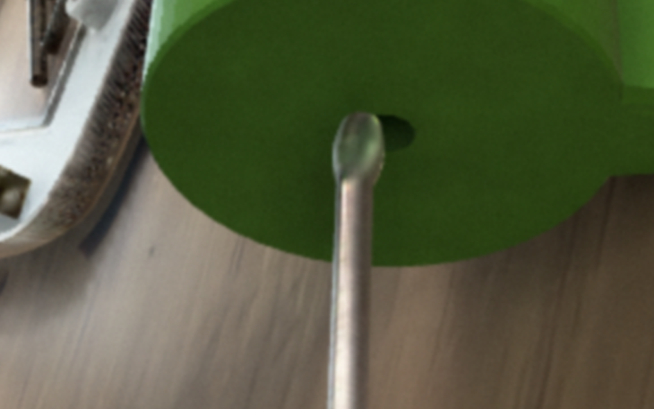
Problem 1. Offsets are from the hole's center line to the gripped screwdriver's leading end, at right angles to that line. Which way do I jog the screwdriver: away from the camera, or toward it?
away

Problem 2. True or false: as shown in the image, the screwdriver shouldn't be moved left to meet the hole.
True

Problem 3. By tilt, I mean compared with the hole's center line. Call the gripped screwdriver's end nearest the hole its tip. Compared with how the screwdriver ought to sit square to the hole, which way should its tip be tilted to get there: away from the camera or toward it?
Toward it

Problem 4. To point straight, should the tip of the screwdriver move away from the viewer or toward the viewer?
toward
